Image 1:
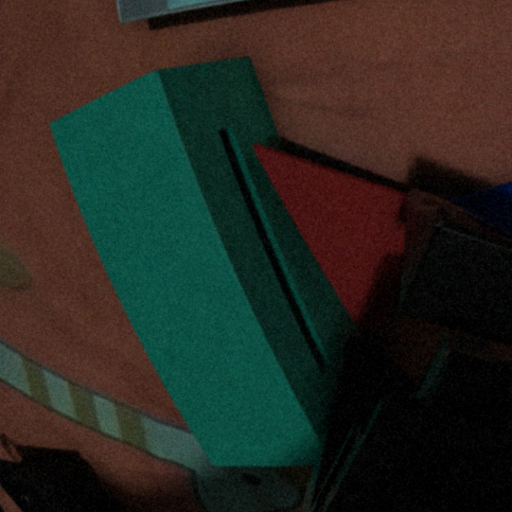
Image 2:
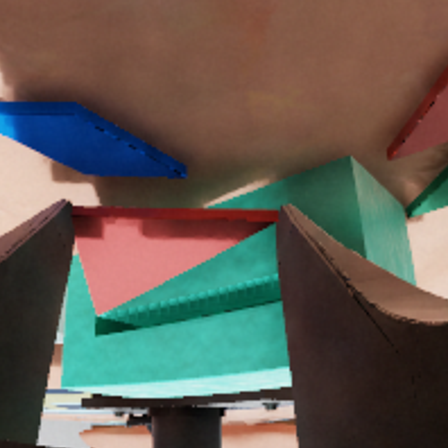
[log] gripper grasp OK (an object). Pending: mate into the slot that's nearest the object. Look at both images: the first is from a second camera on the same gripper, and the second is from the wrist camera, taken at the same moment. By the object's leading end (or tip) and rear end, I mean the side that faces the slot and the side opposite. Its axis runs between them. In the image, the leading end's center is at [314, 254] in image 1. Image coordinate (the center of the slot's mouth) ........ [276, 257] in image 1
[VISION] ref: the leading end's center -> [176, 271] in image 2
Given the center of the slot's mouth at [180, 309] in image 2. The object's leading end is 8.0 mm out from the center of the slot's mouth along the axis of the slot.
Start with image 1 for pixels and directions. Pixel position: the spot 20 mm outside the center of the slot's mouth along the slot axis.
[330, 244]
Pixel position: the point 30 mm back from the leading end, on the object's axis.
[395, 219]
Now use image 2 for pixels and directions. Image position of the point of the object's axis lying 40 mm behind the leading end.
[77, 215]
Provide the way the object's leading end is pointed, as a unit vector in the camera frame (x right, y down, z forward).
[0.71, 0.49, 0.51]
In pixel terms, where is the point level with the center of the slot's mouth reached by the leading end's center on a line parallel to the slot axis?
[192, 276]
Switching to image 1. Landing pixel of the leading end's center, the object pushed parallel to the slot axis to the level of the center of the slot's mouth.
[294, 259]
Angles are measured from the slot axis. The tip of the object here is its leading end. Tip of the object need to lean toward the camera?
No
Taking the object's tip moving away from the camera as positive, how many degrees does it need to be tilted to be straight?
9.2°
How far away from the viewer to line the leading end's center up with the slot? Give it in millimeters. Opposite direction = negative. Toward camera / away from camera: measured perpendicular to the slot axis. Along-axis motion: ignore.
-11.7
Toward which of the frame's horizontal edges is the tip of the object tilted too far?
Toward the bottom edge
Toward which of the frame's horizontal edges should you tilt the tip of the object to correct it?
Toward the top edge
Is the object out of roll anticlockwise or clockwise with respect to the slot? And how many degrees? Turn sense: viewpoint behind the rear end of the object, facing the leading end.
anticlockwise, 8.9°
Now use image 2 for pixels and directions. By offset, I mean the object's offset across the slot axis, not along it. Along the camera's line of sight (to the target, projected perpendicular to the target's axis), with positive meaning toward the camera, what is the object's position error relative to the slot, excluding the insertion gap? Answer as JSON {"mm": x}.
{"mm": 0.7}
